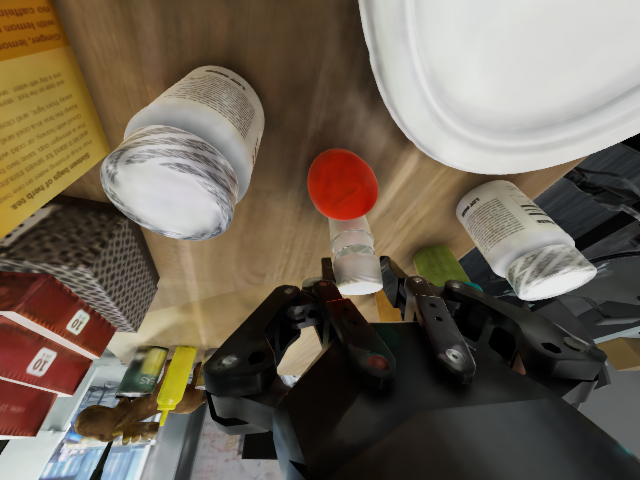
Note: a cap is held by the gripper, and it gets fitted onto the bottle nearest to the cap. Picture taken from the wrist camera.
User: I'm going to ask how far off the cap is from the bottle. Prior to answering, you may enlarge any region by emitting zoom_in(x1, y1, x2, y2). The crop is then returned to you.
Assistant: zoom_in(310, 200, 410, 300)
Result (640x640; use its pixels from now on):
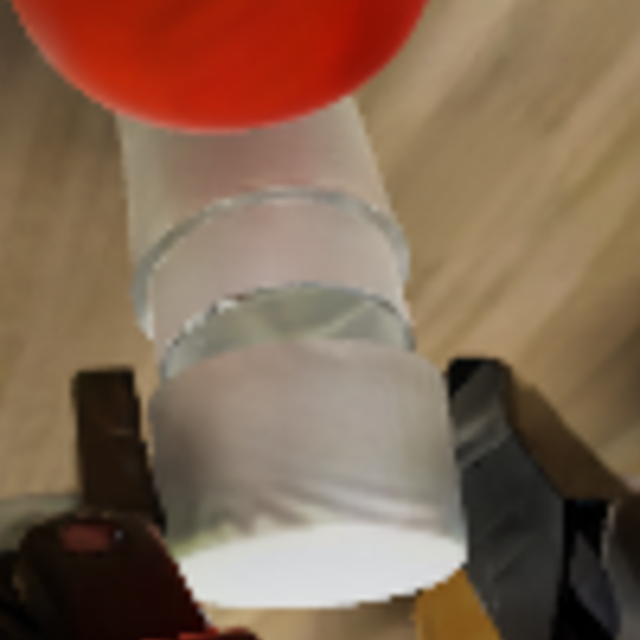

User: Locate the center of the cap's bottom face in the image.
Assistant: (293, 398)

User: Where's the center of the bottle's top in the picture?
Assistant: (286, 367)

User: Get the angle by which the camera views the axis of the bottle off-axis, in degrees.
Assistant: 54

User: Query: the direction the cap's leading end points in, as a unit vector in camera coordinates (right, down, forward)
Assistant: [-0.04, -0.89, 0.46]

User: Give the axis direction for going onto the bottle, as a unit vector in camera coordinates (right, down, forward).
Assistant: [-0.05, -0.74, 0.67]

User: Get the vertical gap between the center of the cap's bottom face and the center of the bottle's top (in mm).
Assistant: 6

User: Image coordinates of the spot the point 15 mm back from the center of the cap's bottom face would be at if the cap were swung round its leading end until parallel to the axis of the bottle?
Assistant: (315, 515)

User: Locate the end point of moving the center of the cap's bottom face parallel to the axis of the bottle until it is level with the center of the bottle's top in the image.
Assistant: (285, 357)

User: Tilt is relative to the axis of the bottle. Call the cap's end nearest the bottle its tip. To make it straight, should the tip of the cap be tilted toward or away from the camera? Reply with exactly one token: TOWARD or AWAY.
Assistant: AWAY

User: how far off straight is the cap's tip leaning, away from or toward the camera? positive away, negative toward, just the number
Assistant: -14°

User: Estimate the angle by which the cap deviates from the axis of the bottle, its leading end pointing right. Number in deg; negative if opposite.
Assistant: 4

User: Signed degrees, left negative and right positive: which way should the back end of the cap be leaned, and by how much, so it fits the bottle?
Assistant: +4°

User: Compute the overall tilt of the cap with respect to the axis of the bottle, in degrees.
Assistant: 15
